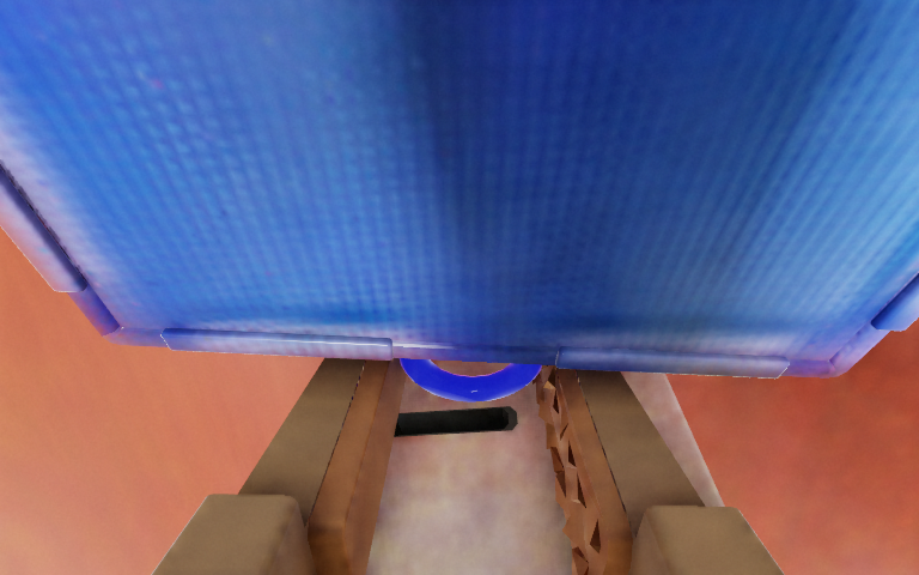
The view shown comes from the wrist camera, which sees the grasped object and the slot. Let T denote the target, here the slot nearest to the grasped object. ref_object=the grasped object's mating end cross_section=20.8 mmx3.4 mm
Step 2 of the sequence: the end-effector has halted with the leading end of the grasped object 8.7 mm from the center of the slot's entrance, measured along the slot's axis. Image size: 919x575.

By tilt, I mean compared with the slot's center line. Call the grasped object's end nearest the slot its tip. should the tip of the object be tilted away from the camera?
no
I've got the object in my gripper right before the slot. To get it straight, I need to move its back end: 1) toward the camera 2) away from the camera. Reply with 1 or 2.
2
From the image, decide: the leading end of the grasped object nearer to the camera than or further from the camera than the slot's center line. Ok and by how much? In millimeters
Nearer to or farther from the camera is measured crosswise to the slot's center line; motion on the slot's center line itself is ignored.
Nearer, 2 mm
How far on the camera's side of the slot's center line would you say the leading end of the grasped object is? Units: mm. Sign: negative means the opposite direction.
2
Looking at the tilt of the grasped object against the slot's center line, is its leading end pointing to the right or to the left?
Left
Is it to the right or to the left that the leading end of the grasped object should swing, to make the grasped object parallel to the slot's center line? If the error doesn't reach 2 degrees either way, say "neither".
Right
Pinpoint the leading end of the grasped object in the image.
[467, 395]
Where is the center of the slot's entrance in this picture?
[447, 421]
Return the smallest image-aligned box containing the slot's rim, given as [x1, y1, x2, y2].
[386, 407, 509, 436]
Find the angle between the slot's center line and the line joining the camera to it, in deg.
32 degrees
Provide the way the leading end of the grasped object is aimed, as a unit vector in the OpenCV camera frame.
[-0.04, 0.75, 0.66]
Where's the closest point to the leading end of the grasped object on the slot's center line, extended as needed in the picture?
[439, 393]
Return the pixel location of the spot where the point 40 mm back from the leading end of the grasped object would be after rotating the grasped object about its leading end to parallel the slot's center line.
[421, 159]
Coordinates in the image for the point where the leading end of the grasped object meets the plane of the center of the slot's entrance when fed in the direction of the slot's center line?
[473, 424]
